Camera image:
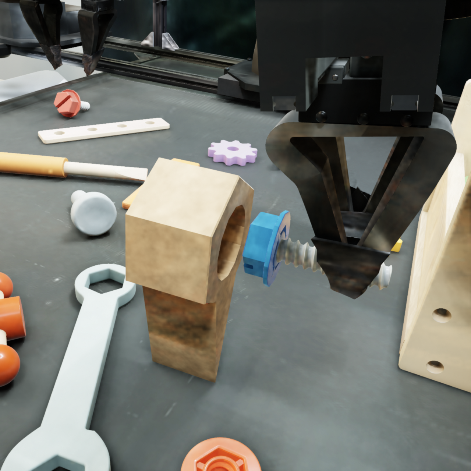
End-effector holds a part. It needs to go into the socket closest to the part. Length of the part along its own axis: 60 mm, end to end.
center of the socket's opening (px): (231, 242)
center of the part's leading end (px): (251, 241)
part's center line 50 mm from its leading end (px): (364, 271)
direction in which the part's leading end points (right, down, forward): [-0.94, -0.24, 0.26]
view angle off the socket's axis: 76°
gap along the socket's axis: 9 mm
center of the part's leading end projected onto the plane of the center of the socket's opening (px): (232, 236)

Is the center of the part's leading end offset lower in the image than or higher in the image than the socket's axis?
higher

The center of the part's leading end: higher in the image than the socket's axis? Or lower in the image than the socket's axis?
higher

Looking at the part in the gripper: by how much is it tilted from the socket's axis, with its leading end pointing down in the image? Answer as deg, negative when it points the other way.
0

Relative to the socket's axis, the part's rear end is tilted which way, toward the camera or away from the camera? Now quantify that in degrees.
toward, 1°

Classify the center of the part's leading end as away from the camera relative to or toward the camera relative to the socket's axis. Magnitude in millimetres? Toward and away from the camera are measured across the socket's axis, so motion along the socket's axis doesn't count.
toward, 1 mm
